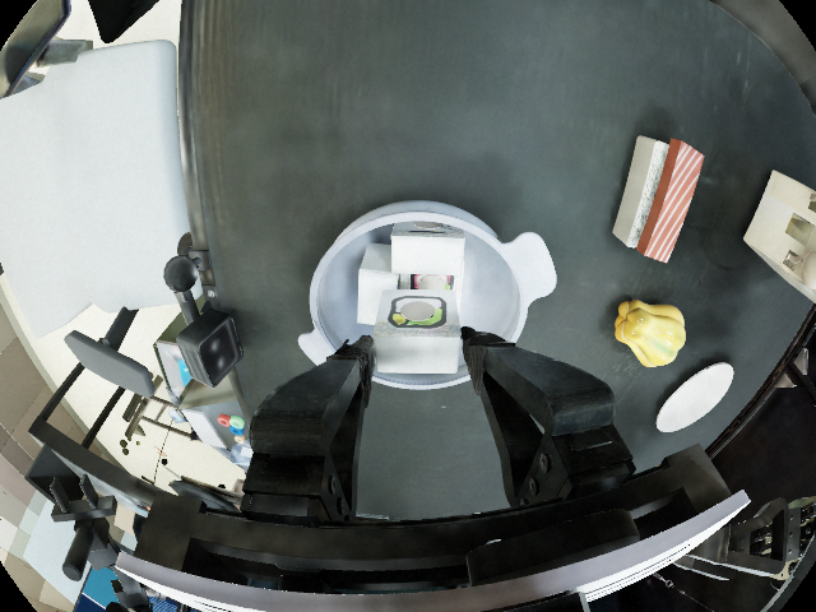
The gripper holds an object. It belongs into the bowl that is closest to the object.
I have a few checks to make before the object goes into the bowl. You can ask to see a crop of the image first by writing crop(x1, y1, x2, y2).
crop(210, 60, 560, 410)
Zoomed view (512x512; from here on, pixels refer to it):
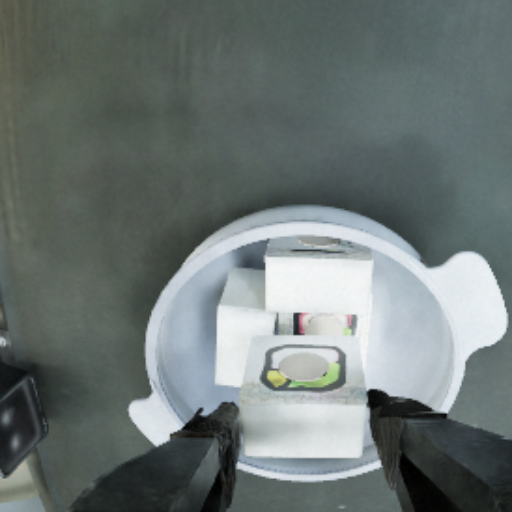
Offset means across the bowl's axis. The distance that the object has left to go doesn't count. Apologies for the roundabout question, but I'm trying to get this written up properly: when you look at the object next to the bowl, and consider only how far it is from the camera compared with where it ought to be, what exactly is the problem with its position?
It's too close to the camera
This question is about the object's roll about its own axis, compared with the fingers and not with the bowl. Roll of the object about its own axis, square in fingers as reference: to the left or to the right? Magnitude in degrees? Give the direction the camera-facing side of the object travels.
0°
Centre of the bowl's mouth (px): (305, 376)
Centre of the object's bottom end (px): (305, 361)
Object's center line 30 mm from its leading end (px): (303, 415)
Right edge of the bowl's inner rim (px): (452, 378)
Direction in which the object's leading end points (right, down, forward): [0.04, -0.56, 0.83]
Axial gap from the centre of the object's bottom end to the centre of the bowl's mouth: 1.6 mm
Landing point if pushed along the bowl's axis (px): (305, 358)
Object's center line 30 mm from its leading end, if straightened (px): (304, 416)
